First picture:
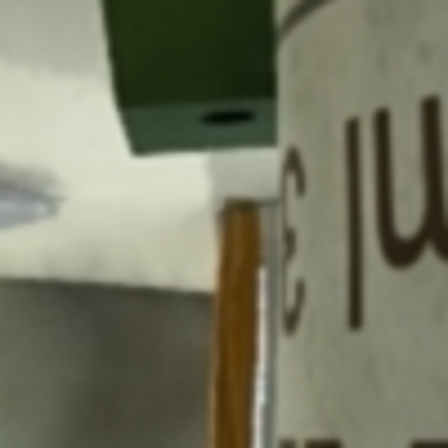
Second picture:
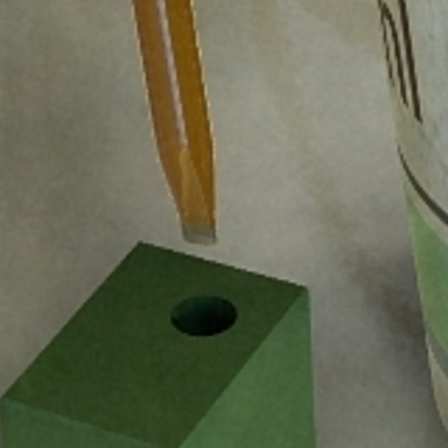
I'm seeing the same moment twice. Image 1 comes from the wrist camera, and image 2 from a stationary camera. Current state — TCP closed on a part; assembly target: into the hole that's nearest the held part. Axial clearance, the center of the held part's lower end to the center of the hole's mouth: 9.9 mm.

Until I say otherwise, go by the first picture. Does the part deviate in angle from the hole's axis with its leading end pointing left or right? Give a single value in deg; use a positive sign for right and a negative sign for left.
7

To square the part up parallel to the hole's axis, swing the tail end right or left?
Right

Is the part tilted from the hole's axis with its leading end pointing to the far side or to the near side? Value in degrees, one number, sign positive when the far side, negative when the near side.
4

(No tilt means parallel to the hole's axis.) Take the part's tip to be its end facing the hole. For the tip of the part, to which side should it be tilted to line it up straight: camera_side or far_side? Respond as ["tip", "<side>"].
["tip", "camera_side"]
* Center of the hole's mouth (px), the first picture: (228, 117)
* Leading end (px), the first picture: (242, 198)
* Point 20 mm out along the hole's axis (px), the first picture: (247, 281)
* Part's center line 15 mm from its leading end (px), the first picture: (239, 321)
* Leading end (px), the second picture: (200, 240)
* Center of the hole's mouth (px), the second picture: (203, 315)
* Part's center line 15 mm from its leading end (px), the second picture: (178, 104)
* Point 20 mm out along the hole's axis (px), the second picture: (192, 150)
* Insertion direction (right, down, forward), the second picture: [0.08, 0.82, 0.57]
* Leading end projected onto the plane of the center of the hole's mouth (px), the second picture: (205, 319)
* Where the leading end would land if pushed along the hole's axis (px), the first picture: (232, 118)
